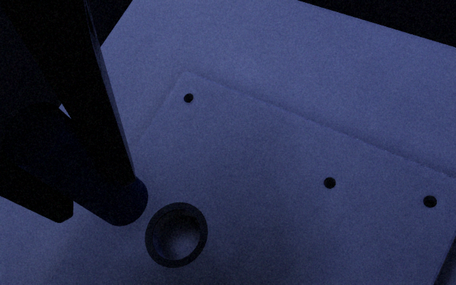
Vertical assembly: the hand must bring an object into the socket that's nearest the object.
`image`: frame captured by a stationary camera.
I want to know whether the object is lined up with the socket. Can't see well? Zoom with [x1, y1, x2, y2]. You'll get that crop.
[0, 15, 270, 285]
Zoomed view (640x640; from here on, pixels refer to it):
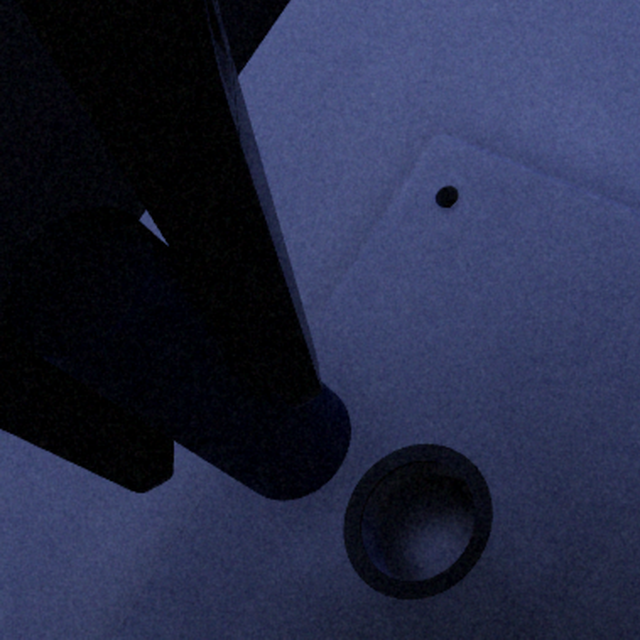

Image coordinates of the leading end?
(294, 441)

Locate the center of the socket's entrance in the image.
(416, 519)

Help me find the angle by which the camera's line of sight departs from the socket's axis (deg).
26

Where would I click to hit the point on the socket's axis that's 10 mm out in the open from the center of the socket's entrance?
(390, 501)

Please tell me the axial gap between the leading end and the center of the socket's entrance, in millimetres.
19.8

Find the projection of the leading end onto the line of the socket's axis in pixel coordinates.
(361, 480)

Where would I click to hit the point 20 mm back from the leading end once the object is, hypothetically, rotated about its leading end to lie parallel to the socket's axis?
(219, 389)

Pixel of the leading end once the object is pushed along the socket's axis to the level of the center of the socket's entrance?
(354, 483)

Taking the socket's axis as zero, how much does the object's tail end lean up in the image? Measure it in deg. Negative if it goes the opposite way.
1

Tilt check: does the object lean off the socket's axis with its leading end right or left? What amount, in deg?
0°

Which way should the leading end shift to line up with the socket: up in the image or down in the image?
Down

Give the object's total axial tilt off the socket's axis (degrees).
1
